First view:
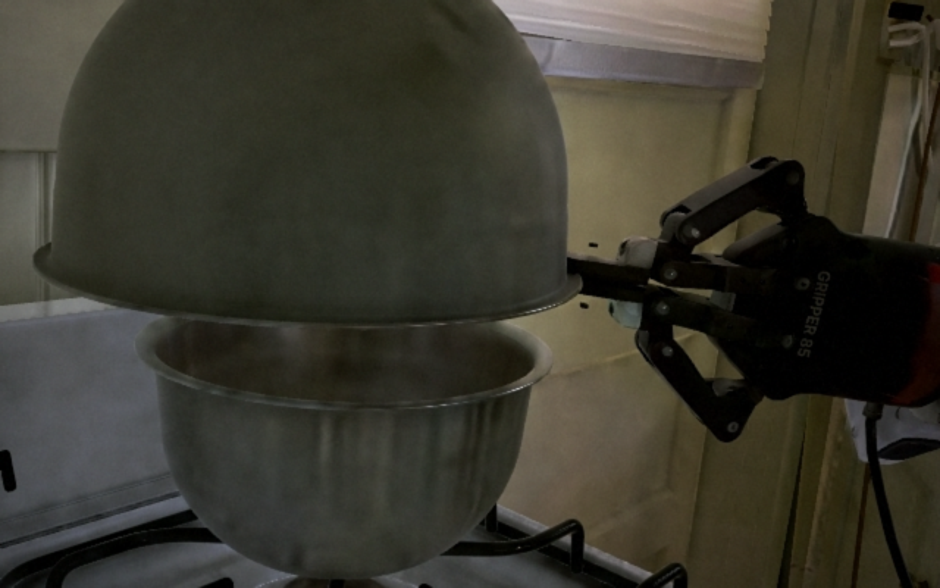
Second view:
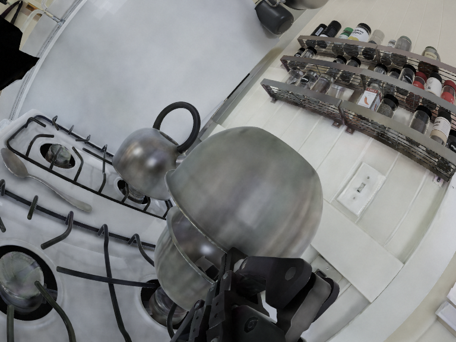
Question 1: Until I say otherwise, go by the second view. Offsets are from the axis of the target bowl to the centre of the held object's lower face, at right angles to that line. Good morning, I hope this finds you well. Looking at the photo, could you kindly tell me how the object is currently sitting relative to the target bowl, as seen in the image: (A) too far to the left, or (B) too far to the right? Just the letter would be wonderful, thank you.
A
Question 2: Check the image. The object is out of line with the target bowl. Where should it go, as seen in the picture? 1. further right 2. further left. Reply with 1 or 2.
1
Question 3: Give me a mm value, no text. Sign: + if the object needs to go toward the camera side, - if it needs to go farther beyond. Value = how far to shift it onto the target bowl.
10.2
